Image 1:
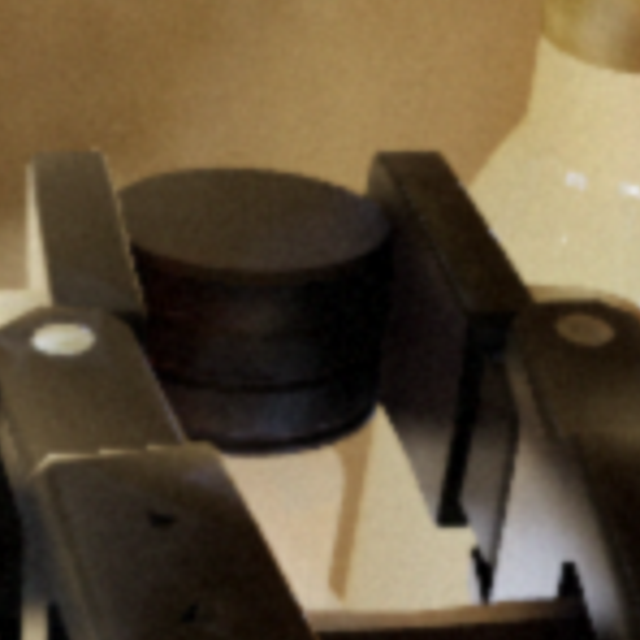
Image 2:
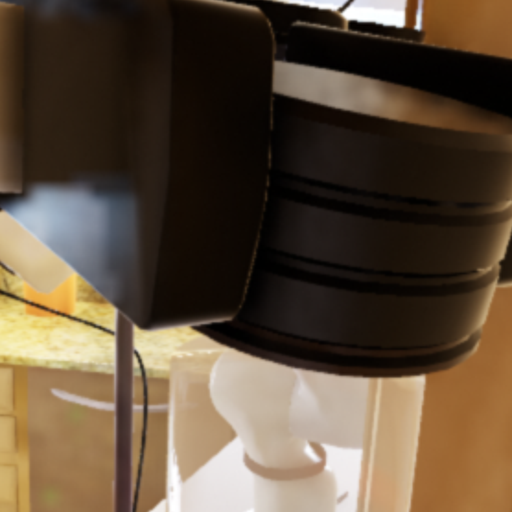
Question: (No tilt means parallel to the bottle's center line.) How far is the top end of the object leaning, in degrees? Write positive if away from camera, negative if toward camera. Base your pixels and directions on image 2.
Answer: -8.4°
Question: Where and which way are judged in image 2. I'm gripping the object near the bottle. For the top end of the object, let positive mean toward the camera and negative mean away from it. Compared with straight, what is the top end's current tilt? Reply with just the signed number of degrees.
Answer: 8.4
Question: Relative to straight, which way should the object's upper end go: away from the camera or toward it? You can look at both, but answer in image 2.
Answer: Its upper end should go away from the camera.
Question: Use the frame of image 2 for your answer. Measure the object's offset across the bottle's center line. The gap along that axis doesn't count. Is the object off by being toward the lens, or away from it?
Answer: Toward the lens, 3.9 mm.
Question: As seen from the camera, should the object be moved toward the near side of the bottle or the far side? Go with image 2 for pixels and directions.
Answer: far
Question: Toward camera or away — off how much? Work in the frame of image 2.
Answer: 3.9 mm toward the camera.
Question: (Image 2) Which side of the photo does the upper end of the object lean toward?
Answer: The right.
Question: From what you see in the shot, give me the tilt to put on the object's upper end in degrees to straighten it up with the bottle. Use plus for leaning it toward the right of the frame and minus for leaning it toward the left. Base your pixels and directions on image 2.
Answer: -6.0°
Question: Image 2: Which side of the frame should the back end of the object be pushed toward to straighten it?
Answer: Left
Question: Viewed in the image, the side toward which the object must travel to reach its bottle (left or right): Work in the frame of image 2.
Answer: Left
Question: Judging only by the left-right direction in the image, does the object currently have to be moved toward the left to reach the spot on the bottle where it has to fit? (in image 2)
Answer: Yes
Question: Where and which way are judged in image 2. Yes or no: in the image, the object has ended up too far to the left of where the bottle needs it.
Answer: No
